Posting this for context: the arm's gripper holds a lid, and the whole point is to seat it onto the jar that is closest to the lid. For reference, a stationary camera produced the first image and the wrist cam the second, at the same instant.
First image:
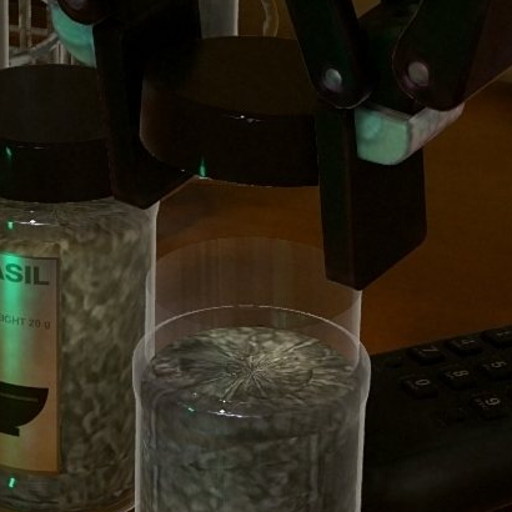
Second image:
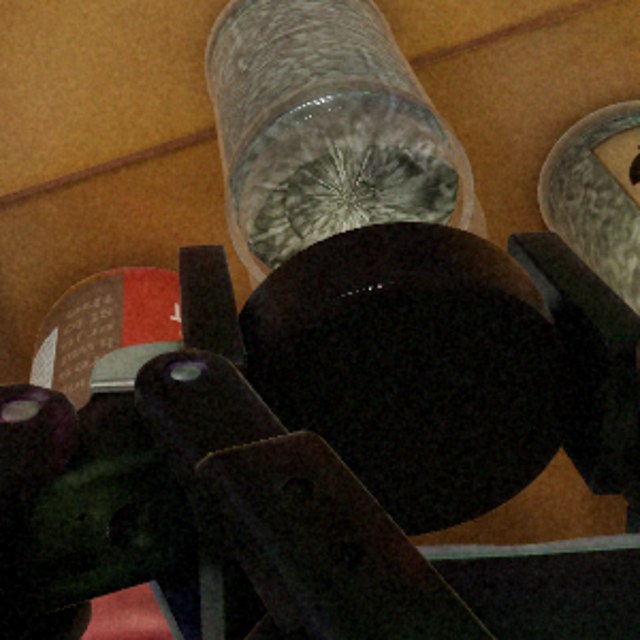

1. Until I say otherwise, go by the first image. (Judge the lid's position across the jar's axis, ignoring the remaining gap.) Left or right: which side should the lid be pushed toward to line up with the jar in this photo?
left
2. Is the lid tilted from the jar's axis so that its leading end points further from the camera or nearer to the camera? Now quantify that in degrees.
Nearer, 3 degrees
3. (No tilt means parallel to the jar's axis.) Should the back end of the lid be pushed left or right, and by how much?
Left, 3°
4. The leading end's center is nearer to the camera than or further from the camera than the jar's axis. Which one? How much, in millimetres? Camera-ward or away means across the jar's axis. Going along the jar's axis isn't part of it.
Nearer, 3.2 mm
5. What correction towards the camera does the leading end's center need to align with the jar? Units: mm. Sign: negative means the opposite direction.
-3.2
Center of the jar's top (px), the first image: (252, 353)
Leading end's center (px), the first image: (264, 142)
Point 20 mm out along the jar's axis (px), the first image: (254, 256)
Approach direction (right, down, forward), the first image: [-0.02, 0.90, 0.44]
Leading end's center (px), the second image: (387, 354)
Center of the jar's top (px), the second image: (351, 209)
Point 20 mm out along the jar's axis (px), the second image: (373, 271)
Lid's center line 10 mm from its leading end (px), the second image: (402, 405)
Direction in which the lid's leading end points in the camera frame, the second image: [-0.05, -0.47, 0.88]
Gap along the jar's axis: 44.0 mm
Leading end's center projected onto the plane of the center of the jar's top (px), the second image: (335, 201)
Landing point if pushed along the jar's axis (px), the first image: (258, 361)
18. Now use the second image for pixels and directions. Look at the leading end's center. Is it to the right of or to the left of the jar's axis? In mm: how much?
Left, 2.2 mm
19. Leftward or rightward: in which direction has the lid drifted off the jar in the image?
Leftward
